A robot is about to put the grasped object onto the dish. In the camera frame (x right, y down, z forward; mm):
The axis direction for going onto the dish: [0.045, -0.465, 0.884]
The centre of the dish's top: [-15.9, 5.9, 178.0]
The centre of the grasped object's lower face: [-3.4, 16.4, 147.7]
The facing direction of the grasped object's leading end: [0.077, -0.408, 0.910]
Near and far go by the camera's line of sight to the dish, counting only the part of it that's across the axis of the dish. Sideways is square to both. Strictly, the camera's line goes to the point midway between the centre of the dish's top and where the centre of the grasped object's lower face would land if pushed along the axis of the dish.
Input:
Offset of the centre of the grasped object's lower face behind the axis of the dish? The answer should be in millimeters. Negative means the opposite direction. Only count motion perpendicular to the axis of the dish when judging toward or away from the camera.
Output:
-7.3
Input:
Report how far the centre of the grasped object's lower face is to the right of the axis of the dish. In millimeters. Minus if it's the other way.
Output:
12.8
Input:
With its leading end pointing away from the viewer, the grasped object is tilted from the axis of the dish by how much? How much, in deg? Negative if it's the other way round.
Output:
3
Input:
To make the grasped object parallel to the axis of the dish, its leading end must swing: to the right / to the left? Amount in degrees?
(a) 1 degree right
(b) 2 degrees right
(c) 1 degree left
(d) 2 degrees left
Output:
d
